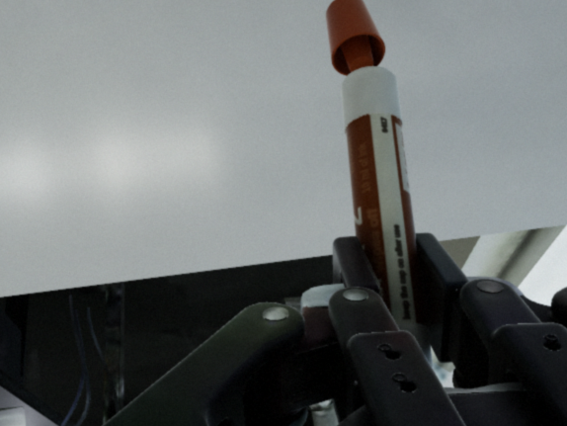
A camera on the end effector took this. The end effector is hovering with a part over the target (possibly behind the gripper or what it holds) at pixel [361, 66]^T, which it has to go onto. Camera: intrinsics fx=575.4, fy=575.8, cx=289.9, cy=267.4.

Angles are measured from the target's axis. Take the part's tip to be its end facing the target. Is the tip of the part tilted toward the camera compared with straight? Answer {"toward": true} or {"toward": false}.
{"toward": true}
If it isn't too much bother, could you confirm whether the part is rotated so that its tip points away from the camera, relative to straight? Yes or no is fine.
No
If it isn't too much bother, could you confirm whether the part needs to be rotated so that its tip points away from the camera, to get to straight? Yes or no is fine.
Yes
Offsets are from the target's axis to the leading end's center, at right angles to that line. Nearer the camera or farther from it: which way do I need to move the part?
Farther from it.
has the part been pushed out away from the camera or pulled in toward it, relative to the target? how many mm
pulled in toward the camera, 7.9 mm
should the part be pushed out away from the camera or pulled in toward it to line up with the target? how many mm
pushed out away from the camera, 7.9 mm
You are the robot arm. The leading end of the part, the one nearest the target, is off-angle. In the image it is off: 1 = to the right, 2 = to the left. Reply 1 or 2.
1
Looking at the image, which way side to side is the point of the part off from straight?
Right
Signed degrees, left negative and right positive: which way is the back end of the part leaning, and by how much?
-8°
